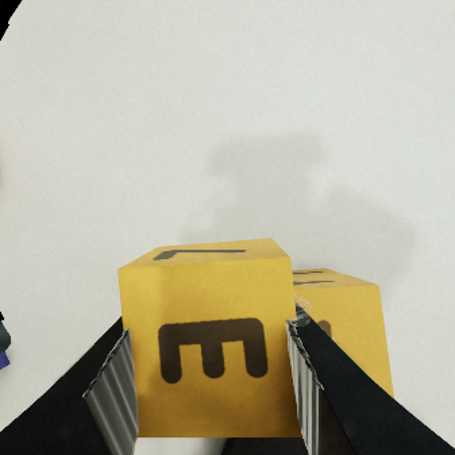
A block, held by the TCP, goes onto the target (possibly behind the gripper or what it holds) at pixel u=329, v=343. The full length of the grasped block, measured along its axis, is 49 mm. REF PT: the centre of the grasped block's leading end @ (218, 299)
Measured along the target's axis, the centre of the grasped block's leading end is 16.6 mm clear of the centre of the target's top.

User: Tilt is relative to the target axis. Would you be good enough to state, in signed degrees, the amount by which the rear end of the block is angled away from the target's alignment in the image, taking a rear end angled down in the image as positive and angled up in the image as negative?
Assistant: +6°

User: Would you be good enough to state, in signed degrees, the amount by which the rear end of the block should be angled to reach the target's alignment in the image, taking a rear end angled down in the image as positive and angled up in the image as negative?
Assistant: -6°

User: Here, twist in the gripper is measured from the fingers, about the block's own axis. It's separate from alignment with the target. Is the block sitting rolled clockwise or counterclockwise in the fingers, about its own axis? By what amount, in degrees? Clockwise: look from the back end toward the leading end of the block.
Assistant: Clockwise, 1°

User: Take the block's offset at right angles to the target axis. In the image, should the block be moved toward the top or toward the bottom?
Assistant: Bottom

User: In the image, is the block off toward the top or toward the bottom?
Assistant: Top

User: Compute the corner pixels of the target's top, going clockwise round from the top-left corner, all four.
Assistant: (267, 290), (379, 284), (395, 401), (278, 402)

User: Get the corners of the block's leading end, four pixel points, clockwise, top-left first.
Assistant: (157, 246), (272, 237), (283, 355), (167, 359)

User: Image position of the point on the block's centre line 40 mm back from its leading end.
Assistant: (211, 337)

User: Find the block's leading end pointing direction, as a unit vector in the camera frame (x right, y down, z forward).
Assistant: [0.13, 0.00, 0.99]

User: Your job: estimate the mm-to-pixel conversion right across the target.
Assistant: 2.3

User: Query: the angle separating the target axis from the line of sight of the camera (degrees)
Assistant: 21°

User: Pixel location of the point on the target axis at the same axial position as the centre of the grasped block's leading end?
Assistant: (340, 356)

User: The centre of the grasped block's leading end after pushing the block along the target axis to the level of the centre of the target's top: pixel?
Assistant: (221, 293)
